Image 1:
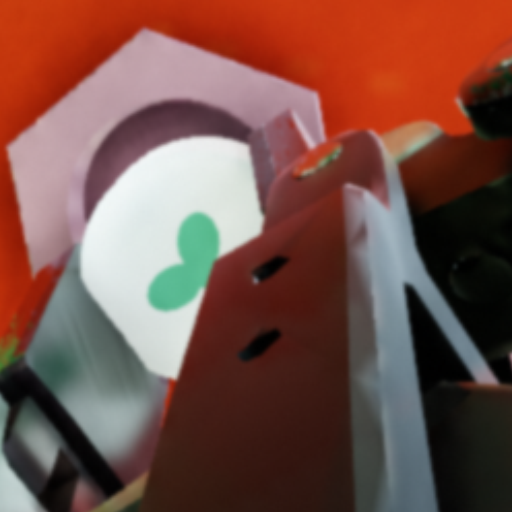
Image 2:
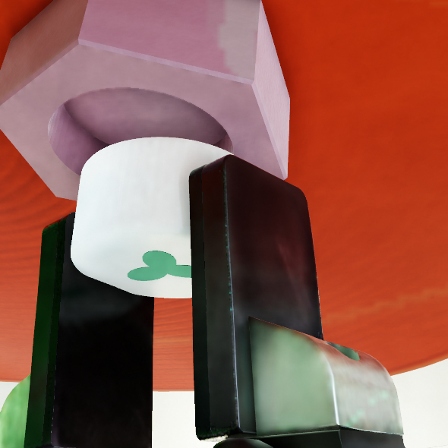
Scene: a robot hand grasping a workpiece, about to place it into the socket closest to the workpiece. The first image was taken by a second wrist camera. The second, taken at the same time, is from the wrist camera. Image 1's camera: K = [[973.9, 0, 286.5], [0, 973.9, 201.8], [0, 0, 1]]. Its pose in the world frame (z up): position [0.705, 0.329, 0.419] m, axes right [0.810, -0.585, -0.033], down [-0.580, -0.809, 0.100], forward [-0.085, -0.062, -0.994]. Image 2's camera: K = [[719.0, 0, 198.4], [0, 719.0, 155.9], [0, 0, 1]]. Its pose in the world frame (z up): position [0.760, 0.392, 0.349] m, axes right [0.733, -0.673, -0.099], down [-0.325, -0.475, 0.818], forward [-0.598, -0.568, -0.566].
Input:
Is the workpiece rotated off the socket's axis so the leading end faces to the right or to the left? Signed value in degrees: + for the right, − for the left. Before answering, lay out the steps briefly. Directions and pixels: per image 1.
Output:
Leading end at x=208, y=242
10 mm back along its center line: x=202, y=259
If it were straight, that would be at x=199, y=253
The difference has a component of 3.2 px to the right
At about 7.56 px/mm, that's 3.2 / 7.56 = 0.4 mm
Its rear end leans asin(0.4 / 10) = 2° that way, so its leading end points to the left
=> -2

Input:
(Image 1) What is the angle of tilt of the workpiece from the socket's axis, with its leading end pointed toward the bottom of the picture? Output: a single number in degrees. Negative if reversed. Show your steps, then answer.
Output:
Leading end at x=208, y=242
10 mm back along its center line: x=202, y=259
If it were straight, that would be at x=199, y=253
The difference has a component of 6.2 px toward the bottom of the picture
At about 7.51 px/mm, that's 6.2 / 7.51 = 0.8 mm
Its rear end leans asin(0.8 / 10) = 5° that way, so its leading end points toward the top of the picture
=> -5

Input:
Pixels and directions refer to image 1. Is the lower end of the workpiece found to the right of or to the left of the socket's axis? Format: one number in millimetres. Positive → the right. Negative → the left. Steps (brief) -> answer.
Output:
Leading end at x=208, y=242, socket at x=176, y=209
Gap along the axis ≈ 3.8 mm
Pushed straight in, it lands at x=210, y=238
Its miss has a component of 34.1 px to the right
Scale that way ≈ 6.84 px/mm
Offset = 34.1 / 6.84 = 5.0 mm
=> 5.0

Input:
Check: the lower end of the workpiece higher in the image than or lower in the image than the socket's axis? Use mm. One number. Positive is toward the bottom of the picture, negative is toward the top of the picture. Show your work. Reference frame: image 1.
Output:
Leading end at x=208, y=242, socket at x=176, y=209
Gap along the axis ≈ 3.8 mm
Pushed straight in, it lands at x=210, y=238
Its miss has a component of 28.9 px toward the bottom of the picture
Scale that way ≈ 6.81 px/mm
Offset = 28.9 / 6.81 = 4.2 mm
=> 4.2
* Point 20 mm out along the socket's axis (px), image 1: x=153, y=226
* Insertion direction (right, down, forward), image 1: [0.03, -0.10, 0.99]
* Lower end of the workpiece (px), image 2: x=170, y=180
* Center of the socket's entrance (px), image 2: x=140, y=148
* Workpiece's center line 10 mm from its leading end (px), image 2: x=166, y=233
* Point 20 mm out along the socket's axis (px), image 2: x=122, y=252
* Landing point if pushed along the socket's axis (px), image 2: x=172, y=162
